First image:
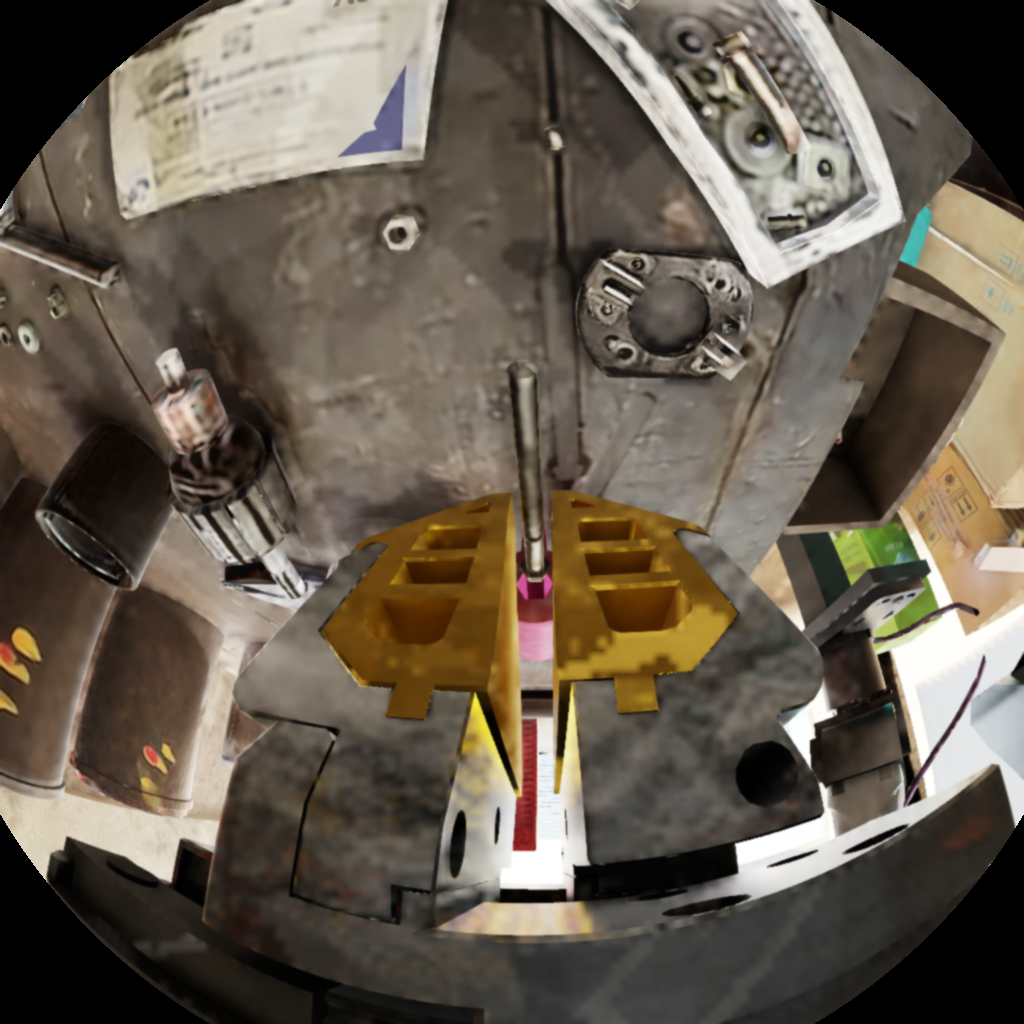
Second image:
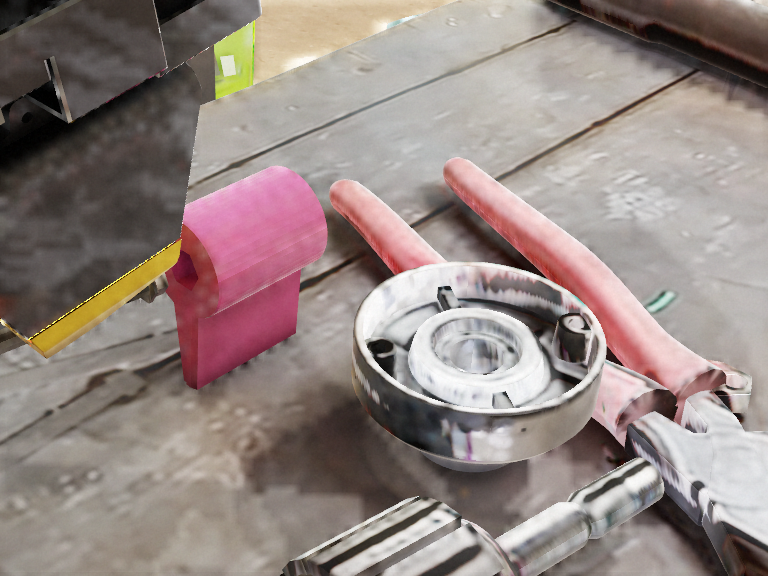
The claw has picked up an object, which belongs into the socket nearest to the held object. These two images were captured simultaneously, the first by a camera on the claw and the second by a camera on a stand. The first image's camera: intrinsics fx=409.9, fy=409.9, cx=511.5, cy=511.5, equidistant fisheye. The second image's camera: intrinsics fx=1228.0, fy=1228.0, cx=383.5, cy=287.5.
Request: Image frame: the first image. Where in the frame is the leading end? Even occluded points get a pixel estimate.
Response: [535, 572]
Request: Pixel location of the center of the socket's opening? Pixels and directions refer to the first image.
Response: [534, 584]
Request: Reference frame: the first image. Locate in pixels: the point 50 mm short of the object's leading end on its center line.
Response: [528, 455]
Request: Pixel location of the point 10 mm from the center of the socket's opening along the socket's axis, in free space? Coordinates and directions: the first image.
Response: [533, 566]
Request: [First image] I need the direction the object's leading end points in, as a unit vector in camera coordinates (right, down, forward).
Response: [0.08, 0.56, 0.83]
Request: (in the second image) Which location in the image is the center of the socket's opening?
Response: [182, 268]
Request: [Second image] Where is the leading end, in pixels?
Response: [159, 279]
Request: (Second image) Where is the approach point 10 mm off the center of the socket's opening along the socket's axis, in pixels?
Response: [148, 285]
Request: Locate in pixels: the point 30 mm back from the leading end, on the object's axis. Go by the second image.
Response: [47, 323]
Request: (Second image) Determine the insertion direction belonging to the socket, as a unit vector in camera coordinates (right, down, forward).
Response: [0.68, -0.39, 0.62]
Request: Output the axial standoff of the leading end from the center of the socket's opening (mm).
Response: 6.6 mm
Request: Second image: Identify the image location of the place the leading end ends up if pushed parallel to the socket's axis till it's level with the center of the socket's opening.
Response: [181, 268]
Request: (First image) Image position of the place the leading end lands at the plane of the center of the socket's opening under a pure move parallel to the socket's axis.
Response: [536, 583]
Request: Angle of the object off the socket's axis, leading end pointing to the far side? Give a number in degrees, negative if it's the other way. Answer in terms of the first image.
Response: 5
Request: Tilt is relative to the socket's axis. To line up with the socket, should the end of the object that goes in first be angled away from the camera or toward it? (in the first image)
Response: toward
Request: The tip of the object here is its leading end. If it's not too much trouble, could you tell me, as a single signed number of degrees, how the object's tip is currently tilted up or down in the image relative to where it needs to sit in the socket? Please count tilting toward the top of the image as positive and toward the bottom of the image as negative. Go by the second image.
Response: -4°
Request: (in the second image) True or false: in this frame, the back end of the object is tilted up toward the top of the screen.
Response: True
